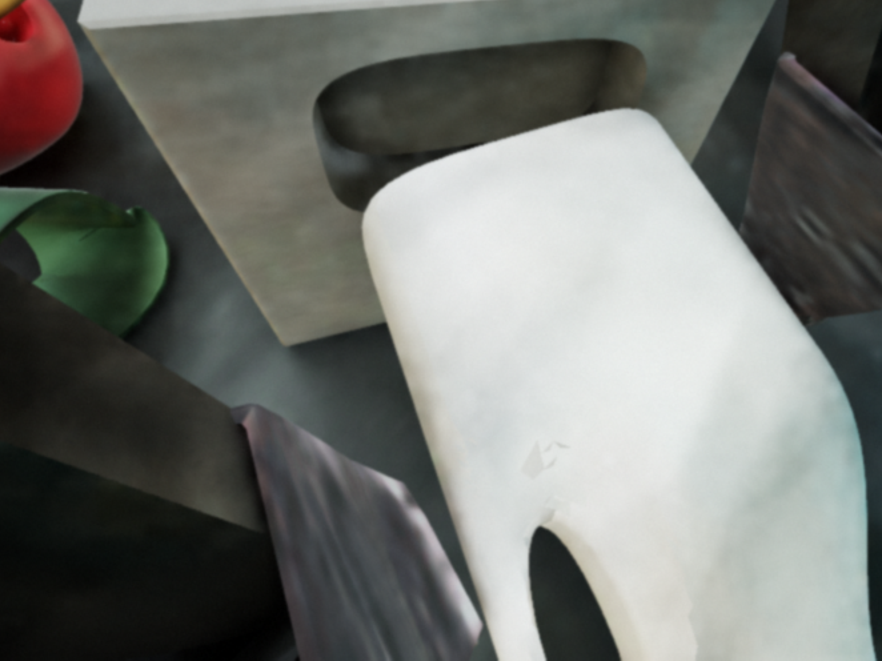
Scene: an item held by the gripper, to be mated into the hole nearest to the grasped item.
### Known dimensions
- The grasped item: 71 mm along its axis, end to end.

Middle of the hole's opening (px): [492, 134]
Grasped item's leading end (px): [513, 190]
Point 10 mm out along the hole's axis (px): [511, 192]
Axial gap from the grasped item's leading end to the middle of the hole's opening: 6 mm
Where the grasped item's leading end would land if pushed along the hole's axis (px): [502, 155]
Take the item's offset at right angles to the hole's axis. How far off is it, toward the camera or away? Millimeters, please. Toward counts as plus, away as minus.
-5 mm
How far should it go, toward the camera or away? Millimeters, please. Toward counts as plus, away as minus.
+5 mm
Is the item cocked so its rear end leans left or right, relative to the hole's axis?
Right
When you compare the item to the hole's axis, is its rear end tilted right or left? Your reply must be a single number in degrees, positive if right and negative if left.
7.6
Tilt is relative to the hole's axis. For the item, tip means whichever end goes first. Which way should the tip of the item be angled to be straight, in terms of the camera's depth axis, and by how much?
Away from the camera, 5.3°
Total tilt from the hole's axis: 9.3 degrees
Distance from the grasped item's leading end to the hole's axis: 5 mm
